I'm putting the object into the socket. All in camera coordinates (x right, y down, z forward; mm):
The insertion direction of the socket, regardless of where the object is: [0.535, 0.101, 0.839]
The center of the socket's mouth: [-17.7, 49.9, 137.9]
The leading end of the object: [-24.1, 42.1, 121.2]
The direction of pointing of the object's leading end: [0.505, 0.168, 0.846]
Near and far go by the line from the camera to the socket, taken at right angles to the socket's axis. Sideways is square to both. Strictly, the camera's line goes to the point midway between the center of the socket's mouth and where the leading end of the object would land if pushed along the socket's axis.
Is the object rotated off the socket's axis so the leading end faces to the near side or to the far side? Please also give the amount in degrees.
3° to the far side
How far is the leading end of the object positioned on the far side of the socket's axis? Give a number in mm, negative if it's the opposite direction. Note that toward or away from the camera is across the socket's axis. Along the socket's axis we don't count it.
-5.5
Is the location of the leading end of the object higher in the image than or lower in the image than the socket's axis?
Higher
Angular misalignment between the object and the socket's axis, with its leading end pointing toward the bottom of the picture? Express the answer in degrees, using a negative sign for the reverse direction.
3
